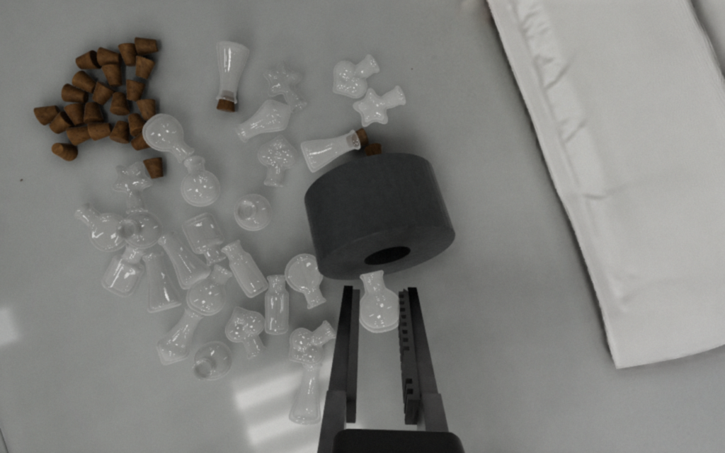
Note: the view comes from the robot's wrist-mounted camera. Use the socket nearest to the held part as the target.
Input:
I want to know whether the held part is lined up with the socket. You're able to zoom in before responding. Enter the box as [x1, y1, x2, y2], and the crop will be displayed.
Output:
[300, 230, 430, 360]
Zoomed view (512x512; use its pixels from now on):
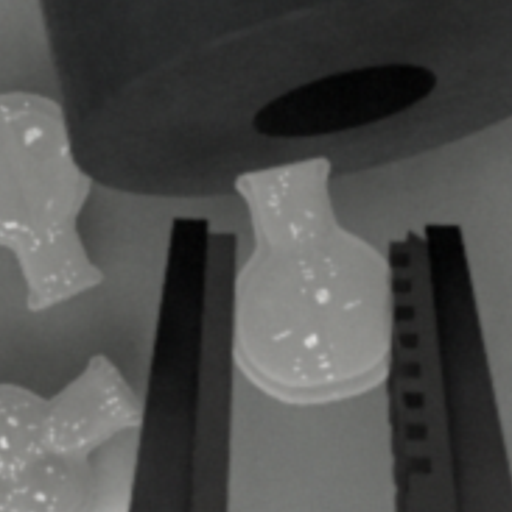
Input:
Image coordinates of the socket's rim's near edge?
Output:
(339, 73)
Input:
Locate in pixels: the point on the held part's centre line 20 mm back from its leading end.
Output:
(325, 357)
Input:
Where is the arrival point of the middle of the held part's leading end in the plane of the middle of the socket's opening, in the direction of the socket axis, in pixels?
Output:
(267, 116)
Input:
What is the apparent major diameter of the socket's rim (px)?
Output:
189 px
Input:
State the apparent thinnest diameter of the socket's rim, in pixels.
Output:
56 px
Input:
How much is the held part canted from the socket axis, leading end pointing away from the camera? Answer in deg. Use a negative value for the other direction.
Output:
-15
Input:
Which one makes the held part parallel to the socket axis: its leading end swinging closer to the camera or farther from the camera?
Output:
Farther
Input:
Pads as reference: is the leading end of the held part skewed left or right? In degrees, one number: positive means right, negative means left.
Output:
-15
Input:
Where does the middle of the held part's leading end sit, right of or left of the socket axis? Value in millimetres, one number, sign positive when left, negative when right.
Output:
8.2
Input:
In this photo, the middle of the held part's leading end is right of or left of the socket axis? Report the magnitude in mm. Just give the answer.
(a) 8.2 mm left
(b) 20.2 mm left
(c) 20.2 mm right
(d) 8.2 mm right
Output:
a
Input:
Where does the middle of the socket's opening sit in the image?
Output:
(345, 102)
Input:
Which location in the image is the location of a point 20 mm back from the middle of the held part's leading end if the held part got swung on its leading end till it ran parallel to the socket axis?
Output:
(328, 354)
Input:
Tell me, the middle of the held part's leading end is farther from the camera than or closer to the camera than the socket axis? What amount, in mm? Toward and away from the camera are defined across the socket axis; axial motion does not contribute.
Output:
Closer, 2.2 mm
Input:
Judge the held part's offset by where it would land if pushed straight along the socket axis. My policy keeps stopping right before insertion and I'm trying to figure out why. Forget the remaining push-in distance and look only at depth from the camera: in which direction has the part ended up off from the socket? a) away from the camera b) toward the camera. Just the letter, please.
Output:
b
